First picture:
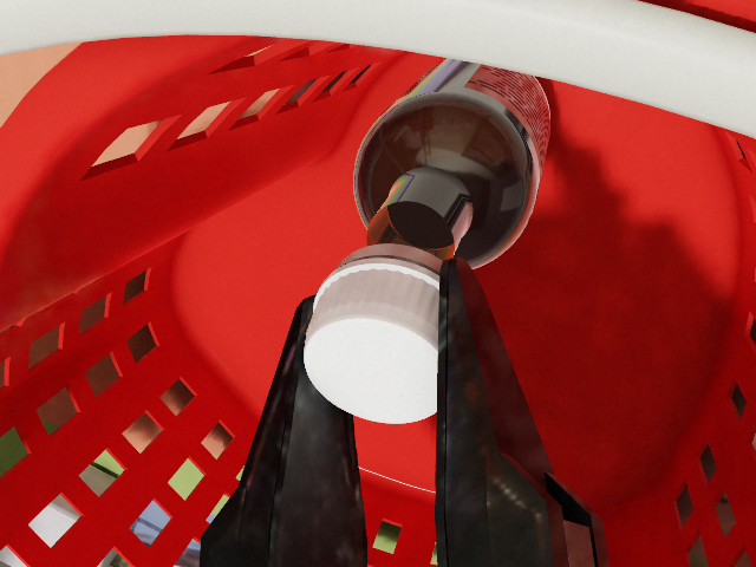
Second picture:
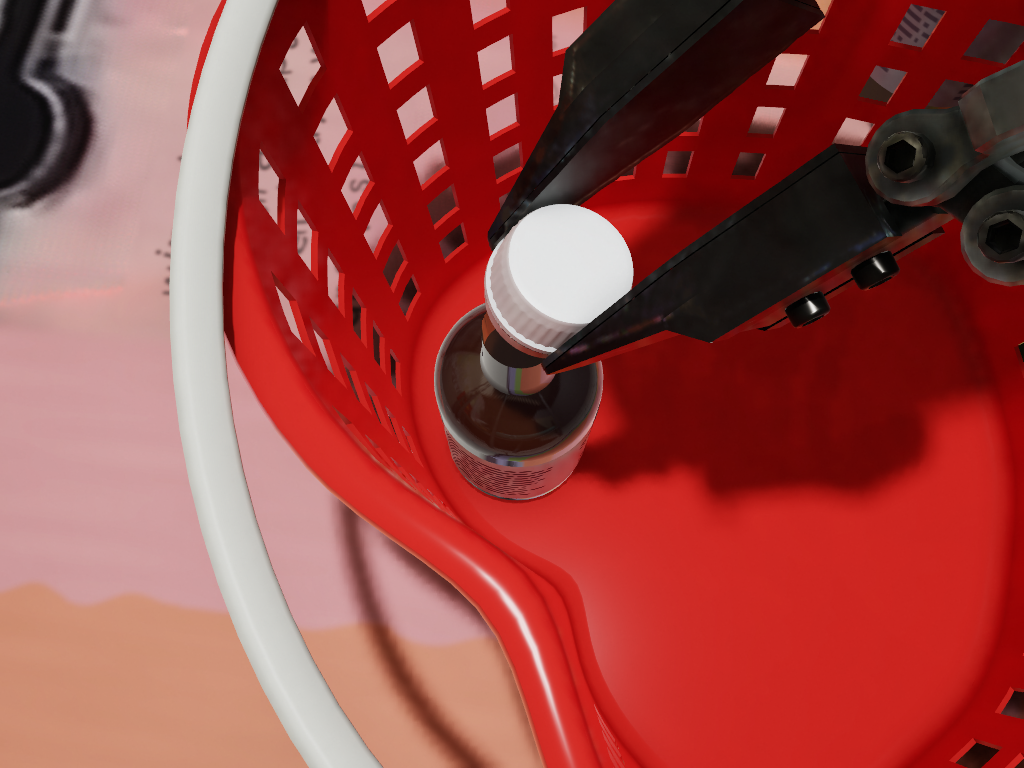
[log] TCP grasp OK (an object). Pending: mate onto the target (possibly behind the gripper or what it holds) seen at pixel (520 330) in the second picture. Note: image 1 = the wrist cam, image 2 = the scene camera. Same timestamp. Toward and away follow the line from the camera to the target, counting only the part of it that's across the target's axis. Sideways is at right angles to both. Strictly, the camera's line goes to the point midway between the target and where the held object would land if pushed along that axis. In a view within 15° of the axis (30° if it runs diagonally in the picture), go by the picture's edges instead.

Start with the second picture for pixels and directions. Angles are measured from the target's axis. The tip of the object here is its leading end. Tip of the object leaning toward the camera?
Yes
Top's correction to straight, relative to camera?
2° toward the camera.
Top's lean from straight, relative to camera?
2° away from the camera.
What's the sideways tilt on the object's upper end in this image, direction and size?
Right, 14°
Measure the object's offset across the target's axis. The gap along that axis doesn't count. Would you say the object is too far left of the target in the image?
No
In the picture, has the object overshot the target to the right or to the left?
It has overshot to the right.
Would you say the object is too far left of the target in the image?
No
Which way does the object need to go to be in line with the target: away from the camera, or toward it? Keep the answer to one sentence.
It needs to go toward the camera.
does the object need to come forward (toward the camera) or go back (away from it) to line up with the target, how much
forward, 1 mm
